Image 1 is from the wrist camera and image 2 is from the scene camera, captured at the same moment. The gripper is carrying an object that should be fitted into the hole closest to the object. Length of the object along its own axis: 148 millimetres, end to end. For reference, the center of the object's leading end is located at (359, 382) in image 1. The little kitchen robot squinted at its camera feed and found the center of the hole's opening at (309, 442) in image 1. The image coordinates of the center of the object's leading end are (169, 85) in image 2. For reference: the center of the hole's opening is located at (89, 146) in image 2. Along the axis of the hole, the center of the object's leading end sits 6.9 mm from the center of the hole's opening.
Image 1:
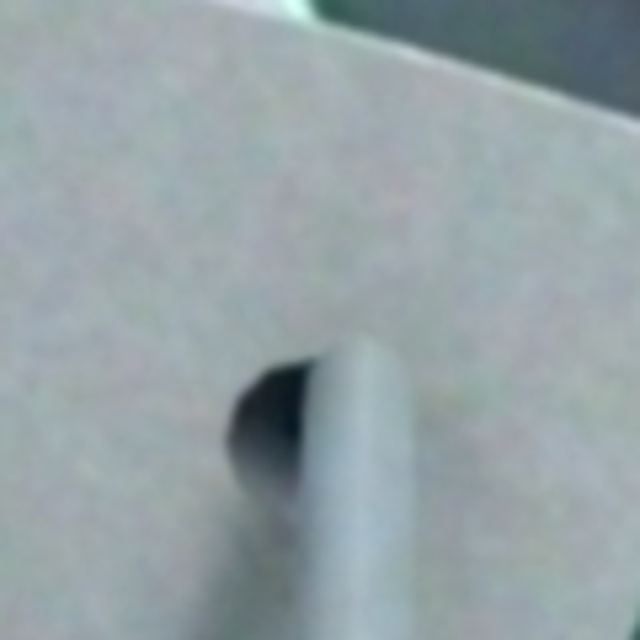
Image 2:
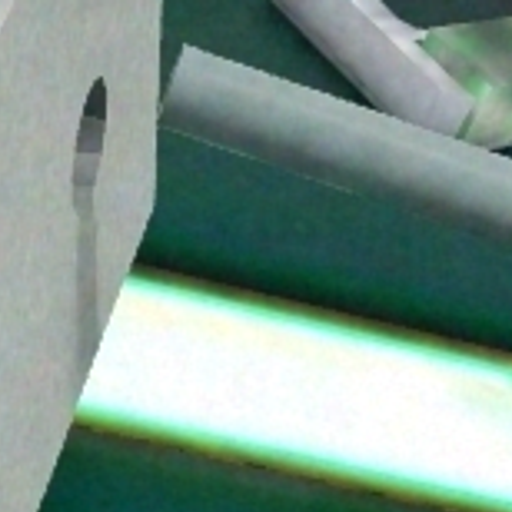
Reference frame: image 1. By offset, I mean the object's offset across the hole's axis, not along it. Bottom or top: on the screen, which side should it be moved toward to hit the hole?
bottom

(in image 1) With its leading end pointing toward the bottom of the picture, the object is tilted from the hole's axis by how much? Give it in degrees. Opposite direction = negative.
-17

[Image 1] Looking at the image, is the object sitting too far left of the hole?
No

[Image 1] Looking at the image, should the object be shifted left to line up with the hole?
Yes

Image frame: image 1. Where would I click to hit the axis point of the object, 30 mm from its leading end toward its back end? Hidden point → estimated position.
(353, 628)

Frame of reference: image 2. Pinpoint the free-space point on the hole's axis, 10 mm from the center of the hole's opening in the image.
(196, 161)

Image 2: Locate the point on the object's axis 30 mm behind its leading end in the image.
(486, 195)

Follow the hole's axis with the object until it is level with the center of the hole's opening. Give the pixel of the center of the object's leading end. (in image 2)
(94, 75)

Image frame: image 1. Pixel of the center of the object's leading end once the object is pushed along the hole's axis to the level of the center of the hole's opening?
(358, 366)

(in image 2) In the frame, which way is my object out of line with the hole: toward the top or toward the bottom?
top

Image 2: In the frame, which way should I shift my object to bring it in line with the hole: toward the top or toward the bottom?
bottom

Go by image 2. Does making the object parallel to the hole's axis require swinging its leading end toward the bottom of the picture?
yes

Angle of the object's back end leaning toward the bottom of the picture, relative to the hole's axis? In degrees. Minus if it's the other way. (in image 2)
11
